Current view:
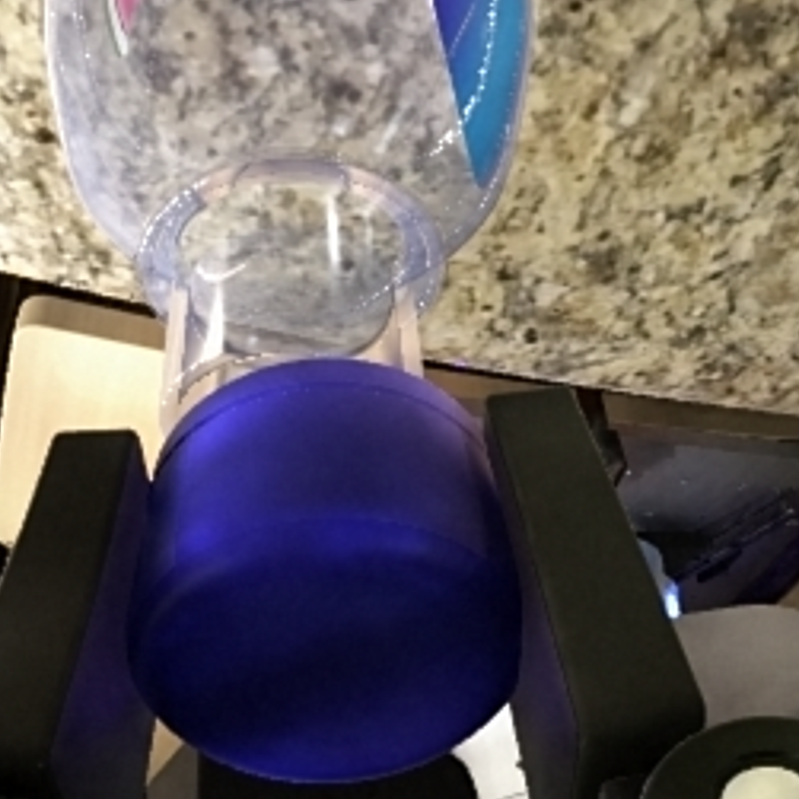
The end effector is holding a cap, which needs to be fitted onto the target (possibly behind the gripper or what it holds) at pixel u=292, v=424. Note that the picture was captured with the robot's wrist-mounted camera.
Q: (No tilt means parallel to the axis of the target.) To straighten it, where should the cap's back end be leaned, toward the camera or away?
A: It should be leaned away from the camera.
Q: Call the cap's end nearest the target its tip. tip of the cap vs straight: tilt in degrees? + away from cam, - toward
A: +22°
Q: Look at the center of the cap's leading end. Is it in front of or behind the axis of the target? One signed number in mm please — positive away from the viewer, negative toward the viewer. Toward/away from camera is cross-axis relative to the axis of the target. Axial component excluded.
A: 0.3
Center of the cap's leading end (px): (324, 503)
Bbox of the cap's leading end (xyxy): [151, 356, 497, 622]
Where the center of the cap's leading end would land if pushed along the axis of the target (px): (323, 426)
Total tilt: 22 deg
